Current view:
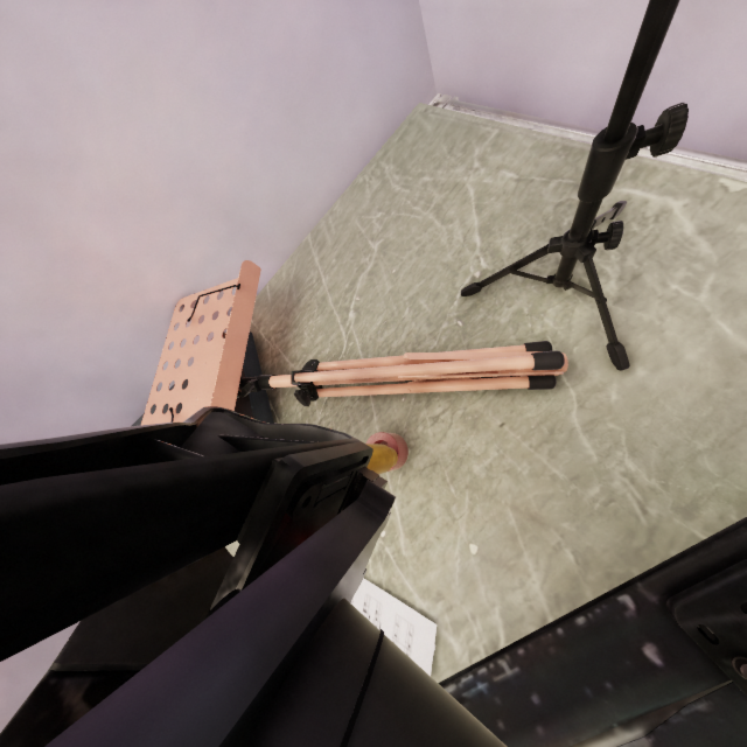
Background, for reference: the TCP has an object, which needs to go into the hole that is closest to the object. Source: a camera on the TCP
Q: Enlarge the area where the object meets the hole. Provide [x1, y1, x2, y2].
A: [330, 400, 450, 520]
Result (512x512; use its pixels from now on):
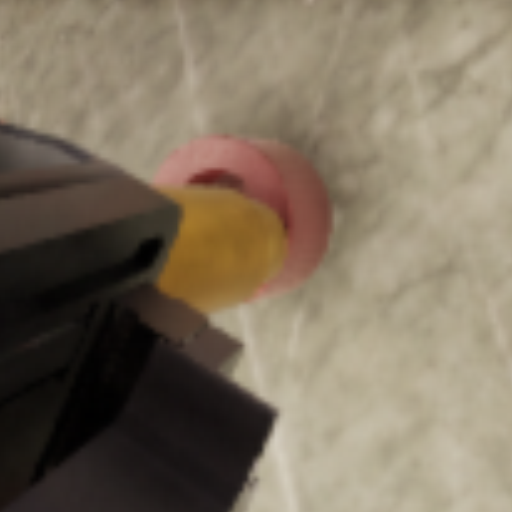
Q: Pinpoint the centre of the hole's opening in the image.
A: [215, 219]
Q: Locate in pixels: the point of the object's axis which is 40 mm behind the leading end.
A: [184, 251]
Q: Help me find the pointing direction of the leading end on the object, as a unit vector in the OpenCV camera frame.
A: [0.47, 0.25, 0.85]
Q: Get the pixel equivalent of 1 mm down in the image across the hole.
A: 3.6
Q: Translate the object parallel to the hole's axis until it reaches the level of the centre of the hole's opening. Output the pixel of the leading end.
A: [251, 242]
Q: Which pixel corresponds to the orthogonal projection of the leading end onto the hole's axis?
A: [214, 219]
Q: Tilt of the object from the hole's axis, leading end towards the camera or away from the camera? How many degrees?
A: towards, 0.5°
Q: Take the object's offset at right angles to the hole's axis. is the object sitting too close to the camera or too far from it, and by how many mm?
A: too close to the camera, 10.7 mm
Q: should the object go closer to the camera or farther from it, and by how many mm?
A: farther from the camera, 10.7 mm
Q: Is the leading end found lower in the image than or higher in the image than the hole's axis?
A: lower
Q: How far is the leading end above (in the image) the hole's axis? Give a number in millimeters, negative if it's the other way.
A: -7.3
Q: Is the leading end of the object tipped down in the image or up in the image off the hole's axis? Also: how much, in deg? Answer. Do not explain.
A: up, 0.1°
